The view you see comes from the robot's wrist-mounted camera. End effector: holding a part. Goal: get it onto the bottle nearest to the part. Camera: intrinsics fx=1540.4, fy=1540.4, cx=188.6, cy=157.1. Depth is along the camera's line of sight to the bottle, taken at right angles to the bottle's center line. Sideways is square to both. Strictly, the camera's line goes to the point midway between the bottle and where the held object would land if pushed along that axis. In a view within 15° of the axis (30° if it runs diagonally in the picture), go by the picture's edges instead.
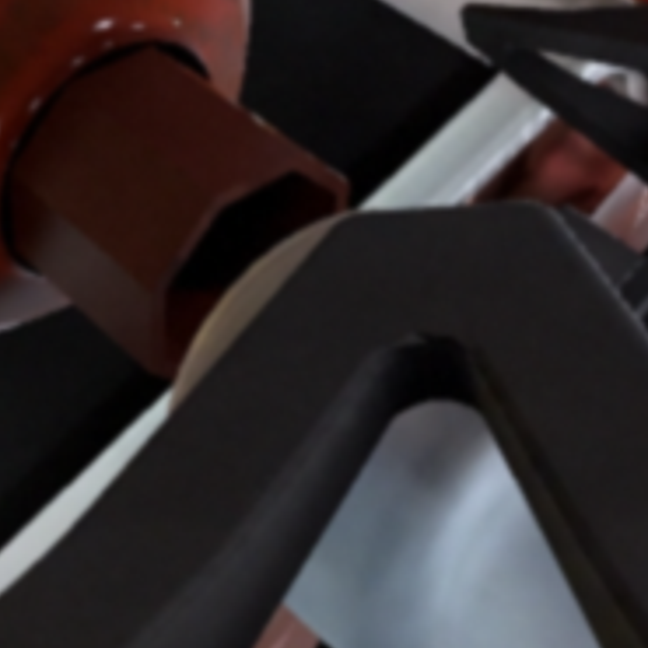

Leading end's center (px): [314, 373]
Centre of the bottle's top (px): [251, 276]
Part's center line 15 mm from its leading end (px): [453, 487]
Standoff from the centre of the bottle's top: 11.0 mm
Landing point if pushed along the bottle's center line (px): [218, 293]
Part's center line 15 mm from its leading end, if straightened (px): [465, 497]

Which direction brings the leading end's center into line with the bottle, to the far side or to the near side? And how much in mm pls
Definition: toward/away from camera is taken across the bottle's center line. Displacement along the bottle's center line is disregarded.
2.3 mm to the far side

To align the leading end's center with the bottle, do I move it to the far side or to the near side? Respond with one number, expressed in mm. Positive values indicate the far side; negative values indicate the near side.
+2.3

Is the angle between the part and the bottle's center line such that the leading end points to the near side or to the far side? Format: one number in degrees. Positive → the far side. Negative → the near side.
+9

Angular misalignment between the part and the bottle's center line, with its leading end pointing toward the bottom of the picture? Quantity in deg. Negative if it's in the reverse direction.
0

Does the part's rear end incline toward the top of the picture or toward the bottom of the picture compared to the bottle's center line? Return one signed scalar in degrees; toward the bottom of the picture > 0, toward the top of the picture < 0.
0
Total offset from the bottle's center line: 3.6 mm
